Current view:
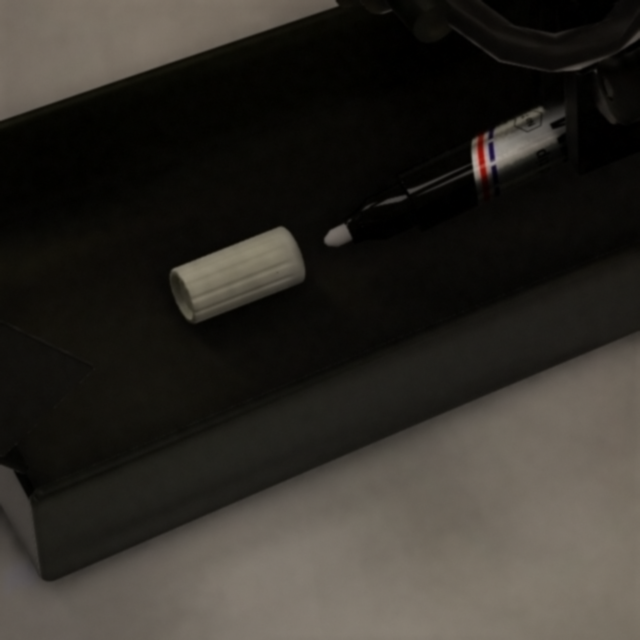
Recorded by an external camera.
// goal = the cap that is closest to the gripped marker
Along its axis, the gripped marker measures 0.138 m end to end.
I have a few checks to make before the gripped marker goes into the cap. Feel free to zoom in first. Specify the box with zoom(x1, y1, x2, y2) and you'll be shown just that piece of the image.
zoom(240, 110, 470, 340)
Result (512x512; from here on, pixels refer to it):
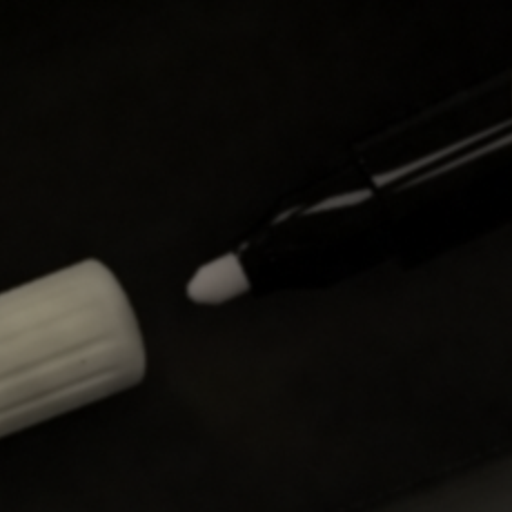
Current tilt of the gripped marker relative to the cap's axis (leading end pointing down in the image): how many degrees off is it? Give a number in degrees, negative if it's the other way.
4
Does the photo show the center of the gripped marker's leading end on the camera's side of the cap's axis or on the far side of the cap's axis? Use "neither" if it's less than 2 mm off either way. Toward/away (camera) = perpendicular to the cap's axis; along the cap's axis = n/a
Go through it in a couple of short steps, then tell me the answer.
Leading end at x=187, y=296, cap at x=115, y=321
Gap along the axis ≈ 8.2 mm
Pushed straight in, it lands at x=116, y=324
Its miss has a component of 0.6 px towards the camera
Scale that way ≈ 3.21 px/mm
Offset = 0.6 / 3.21 = 0.2 mm
Answer: neither
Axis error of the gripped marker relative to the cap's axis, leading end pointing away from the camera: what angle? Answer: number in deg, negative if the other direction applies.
15
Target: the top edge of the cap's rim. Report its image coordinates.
x=94, y=267
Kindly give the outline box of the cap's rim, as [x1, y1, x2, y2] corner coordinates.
[88, 267, 142, 374]
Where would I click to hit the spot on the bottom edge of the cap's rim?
x=136, y=374
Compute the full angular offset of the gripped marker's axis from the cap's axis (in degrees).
16
